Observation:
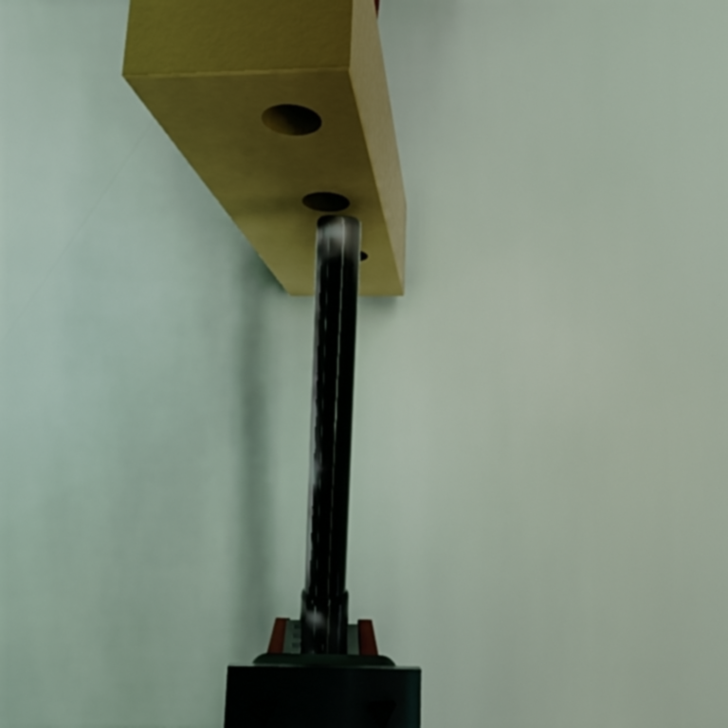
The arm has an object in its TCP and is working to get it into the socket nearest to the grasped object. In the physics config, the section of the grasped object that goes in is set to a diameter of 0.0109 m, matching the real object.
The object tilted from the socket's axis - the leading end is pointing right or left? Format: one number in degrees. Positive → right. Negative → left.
-1

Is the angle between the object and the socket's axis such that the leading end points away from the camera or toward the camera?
Toward

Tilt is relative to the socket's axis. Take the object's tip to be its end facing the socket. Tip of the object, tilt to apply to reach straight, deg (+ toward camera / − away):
-17°

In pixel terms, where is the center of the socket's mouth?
[325, 202]

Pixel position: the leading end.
[339, 216]

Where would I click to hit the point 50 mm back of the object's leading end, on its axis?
[331, 416]

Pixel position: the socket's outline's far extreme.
[325, 211]

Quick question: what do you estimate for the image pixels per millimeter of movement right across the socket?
4.0

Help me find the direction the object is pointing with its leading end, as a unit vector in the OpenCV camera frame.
[0.04, -0.99, -0.11]

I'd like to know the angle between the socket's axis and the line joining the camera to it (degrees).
67°

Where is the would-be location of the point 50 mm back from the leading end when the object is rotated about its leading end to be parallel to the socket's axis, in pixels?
[330, 417]

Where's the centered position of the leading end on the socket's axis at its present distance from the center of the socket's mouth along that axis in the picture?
[325, 216]

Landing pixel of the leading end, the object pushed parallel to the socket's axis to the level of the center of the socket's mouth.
[339, 202]
